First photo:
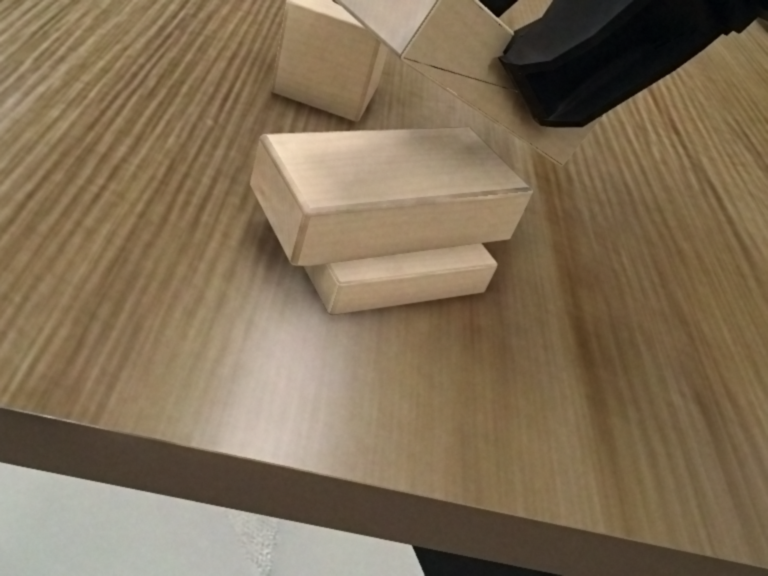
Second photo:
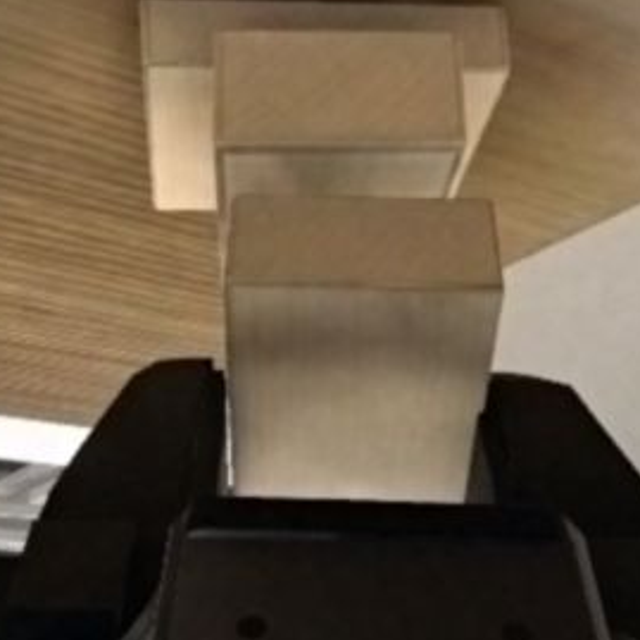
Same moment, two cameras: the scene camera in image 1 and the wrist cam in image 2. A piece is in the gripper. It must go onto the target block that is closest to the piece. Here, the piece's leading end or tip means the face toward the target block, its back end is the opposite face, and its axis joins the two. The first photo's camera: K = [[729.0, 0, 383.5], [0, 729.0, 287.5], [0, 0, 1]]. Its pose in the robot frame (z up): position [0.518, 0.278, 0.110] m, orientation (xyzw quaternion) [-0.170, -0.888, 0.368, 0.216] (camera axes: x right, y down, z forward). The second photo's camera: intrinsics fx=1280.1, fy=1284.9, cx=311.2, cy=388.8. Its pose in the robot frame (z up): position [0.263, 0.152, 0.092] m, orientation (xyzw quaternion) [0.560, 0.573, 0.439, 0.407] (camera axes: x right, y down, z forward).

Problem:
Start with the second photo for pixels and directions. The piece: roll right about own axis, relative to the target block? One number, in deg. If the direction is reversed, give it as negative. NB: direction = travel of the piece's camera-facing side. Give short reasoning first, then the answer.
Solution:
Across its leading end, its midline runs from [237, 379] to [464, 384]
Matched to the target block, that would run from [237, 378] to [463, 385]
So it's rolled about 1° left
=> -1

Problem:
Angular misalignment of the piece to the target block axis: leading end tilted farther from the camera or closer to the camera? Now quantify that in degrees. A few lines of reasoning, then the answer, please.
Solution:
If it were straight, the piece would be seen about 73° from end-on
It's seen about 47° from end-on
Its back end leans 73 - 47 = 26° closer to the camera, so its leading end points farther from the camera
=> farther, 26 deg

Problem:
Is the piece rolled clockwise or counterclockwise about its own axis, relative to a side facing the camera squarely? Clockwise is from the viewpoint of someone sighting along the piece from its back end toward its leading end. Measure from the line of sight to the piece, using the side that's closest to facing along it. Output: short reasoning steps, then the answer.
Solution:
Across its leading end, its midline runs from [237, 379] to [464, 384]
Square to the camera, that would run from [237, 383] to [464, 379]
So it's rolled about 3° clockwise
=> clockwise

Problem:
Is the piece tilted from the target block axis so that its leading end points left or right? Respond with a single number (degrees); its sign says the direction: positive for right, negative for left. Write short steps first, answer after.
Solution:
Leading end at [351, 381]
10 mm back along its center line: [352, 441]
If it were straight, that would be at [353, 458]
The difference has a component of 1.3 px left
At about 8.07 px/mm, that's 1.3 / 8.07 = 0.2 mm
Its back end leans asin(0.2 / 10) = 1° that way, so its leading end points right
=> +1

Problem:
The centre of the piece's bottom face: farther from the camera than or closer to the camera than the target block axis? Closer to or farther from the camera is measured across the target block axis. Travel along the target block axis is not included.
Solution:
closer

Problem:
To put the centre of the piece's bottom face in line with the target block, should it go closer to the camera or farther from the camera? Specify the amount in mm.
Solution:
farther, 5.3 mm
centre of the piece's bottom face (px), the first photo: [453, 88]
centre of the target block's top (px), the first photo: [401, 162]
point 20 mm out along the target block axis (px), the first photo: [427, 83]
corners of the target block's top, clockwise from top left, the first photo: [254, 131], [471, 123], [536, 190], [308, 213]
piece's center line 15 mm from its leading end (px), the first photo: [497, 28]
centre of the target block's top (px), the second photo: [327, 252]
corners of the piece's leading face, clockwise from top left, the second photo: [231, 189], [493, 195], [441, 527], [242, 523]
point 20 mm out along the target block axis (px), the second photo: [331, 393]
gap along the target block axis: 20.0 mm
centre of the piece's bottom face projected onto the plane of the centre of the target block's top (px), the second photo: [346, 236]
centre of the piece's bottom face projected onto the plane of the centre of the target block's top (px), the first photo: [425, 166]

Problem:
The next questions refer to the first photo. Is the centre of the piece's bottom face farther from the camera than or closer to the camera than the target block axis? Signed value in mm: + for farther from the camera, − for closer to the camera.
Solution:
+1.8
